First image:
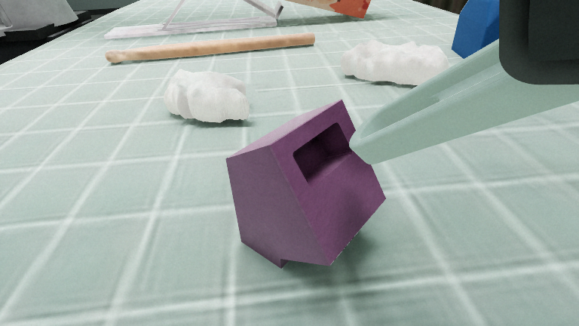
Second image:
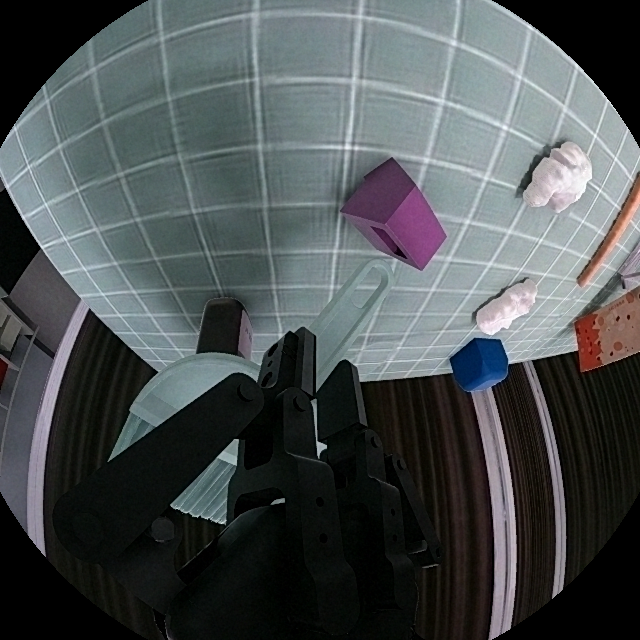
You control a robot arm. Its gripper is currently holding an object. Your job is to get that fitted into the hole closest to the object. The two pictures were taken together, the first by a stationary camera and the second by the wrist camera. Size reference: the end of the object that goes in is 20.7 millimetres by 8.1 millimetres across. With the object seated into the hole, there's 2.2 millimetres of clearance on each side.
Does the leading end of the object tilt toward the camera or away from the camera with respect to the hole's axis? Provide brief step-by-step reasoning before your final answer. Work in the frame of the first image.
If it were straight, the object would be seen about 54° from end-on
It's seen about 43° from end-on
Its back end leans 54 - 43 = 11° toward the camera, so its leading end points away from the camera
Answer: away
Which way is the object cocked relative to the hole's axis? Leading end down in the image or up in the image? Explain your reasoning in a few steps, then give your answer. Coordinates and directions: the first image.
Leading end at (361, 141)
30 mm back along its center line: (445, 103)
If it were straight, that would be at (462, 117)
The difference has a component of 16.4 px up in the image
At about 4.23 px/mm, that's 16.4 / 4.23 = 3.9 mm
Its back end leans asin(3.9 / 30) = 7° that way, so its leading end points down in the image
Answer: down
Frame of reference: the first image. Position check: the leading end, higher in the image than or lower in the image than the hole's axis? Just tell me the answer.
higher
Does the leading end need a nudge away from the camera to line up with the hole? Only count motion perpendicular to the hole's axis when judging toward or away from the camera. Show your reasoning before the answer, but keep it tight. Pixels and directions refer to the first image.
The first image: leading end at (361, 141), hole at (325, 153)
The second image: leading end at (385, 264), hole at (389, 242)
Let g be the gap along the axis, d the offset away from the first image's camera, and s the offset downward in the first image
s ≈ -1.1 mm
In the first image it looks 12.0 mm out along the axis: 0.73 g + 0.68 d + 0.01 s = 12.0
In the second image it looks 10.2 mm out along the axis: 0.97 g + 0.21 d + 0.14 s = 10.2
Solving: g = 8.9 mm, d = 8.1 mm
Answer: no
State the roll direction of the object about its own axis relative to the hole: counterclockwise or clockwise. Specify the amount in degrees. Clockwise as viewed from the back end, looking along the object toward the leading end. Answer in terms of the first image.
counterclockwise, 14°
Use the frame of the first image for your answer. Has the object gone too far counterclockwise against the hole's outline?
Yes
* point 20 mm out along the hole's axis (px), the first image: (378, 141)
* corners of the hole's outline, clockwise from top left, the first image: (291, 153), (338, 120), (352, 153), (310, 190)
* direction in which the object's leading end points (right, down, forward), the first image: [-0.45, 0.23, 0.87]
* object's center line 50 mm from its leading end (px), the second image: (327, 339)
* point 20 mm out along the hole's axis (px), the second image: (366, 273)
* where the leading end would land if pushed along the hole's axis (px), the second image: (395, 251)
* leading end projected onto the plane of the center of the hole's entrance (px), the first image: (340, 146)
